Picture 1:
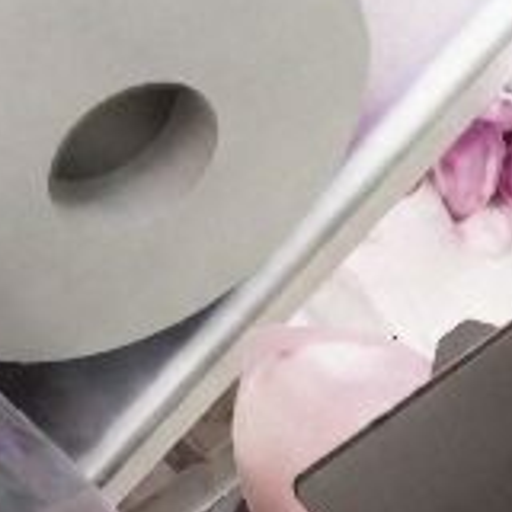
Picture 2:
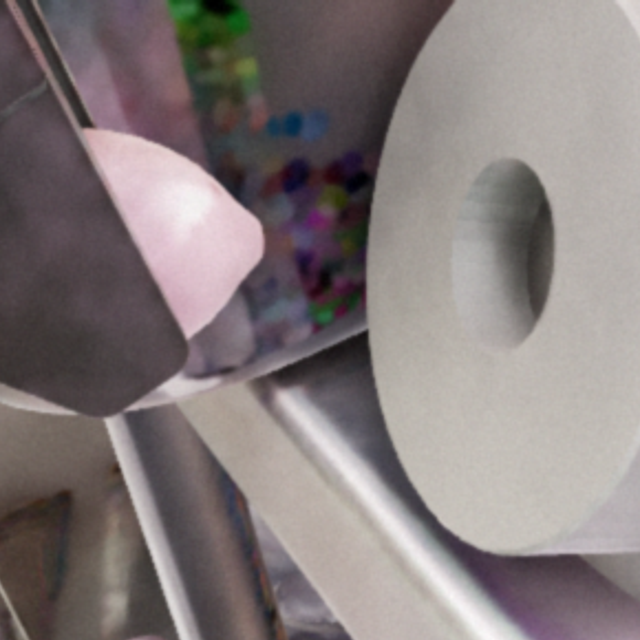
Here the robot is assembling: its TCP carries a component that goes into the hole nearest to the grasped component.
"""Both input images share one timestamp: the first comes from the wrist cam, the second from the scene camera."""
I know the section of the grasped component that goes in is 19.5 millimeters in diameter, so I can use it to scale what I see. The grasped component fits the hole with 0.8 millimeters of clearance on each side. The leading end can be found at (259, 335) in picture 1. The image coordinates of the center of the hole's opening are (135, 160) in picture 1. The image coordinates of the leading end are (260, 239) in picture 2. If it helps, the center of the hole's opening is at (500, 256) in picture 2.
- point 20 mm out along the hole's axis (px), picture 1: (221, 279)
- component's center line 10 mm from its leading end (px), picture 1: (321, 411)
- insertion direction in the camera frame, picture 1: [-0.55, -0.60, 0.58]
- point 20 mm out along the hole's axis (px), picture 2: (333, 244)
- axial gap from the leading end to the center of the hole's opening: 27.8 mm
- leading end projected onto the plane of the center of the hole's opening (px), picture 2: (498, 256)
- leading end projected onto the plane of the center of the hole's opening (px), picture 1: (134, 163)
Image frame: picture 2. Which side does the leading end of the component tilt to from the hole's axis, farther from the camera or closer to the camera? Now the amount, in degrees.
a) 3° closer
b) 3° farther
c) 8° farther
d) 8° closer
a
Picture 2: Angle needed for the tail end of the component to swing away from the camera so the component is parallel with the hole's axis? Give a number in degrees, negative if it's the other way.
-3
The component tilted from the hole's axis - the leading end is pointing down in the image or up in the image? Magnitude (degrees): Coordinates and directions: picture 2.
up, 7°
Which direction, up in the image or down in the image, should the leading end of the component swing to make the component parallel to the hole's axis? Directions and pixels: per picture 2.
down
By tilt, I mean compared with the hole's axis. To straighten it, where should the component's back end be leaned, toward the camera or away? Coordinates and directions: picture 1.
It should be leaned toward the camera.
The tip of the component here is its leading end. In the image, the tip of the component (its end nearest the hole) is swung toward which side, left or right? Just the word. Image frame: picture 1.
left
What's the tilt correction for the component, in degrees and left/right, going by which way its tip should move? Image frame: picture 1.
2° right
